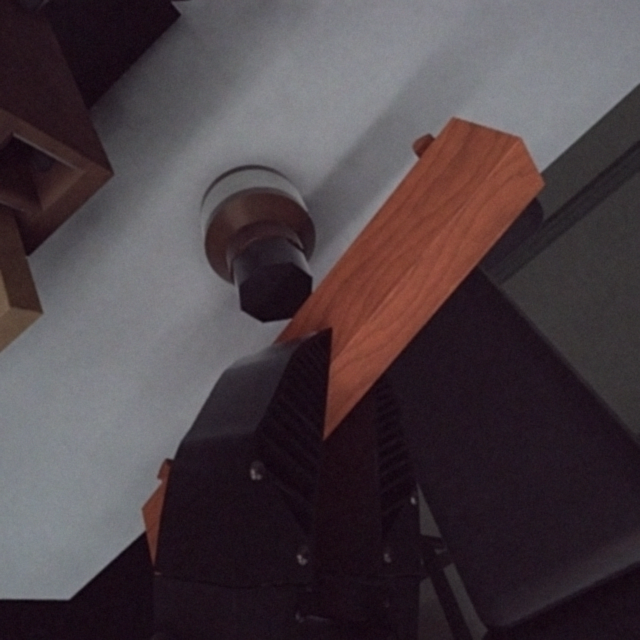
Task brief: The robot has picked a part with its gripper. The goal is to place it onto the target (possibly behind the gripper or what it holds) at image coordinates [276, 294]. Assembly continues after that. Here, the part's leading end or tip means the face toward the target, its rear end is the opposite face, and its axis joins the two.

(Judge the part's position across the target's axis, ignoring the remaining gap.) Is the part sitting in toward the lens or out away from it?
in
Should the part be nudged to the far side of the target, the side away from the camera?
Yes
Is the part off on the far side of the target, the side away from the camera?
No
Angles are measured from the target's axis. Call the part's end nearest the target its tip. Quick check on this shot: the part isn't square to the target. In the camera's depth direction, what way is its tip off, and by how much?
Away from the camera, 3°
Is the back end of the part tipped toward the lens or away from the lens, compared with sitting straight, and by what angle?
Toward the lens, 3°
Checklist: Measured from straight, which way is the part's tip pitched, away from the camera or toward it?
The tip is pitched 3° away from the camera.
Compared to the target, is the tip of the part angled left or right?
Left.
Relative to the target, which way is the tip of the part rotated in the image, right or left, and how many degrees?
Left, 13 degrees
